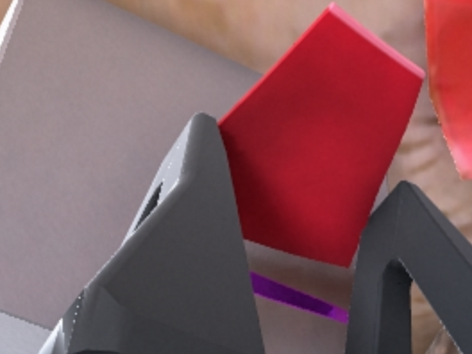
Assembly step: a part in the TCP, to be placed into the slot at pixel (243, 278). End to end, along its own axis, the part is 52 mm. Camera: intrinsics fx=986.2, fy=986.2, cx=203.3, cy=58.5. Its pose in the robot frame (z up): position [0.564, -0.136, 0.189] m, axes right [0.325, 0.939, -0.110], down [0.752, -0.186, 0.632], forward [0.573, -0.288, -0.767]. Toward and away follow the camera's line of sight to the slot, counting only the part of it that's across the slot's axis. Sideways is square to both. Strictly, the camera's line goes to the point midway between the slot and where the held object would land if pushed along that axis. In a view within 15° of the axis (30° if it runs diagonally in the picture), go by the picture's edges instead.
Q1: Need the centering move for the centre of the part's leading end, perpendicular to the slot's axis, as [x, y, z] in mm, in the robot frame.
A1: [5.3, 4.9, -3.3]
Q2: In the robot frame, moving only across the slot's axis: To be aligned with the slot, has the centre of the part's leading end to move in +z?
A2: No
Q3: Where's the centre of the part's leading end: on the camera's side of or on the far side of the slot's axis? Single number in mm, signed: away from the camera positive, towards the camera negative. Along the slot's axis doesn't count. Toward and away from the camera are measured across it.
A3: -6.4
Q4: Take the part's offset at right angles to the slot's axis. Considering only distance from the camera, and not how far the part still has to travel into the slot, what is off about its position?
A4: It is too close to the camera
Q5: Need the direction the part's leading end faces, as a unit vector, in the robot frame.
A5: [0.75, -0.66, 0.11]
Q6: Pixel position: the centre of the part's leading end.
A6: [247, 238]
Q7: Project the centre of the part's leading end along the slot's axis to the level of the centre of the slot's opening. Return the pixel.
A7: [210, 278]
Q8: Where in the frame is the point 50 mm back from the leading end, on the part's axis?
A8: [375, 33]
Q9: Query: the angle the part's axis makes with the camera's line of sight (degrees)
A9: 50.2 deg
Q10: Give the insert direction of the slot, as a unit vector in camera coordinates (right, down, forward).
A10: [-0.47, 0.65, 0.60]
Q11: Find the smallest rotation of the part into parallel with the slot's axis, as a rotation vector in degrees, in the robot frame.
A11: [5, 4, -6]
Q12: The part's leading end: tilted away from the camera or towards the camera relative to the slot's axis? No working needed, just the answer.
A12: Towards
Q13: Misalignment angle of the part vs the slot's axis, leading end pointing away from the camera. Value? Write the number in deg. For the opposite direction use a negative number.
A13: -2.9
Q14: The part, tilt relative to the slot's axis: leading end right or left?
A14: Right
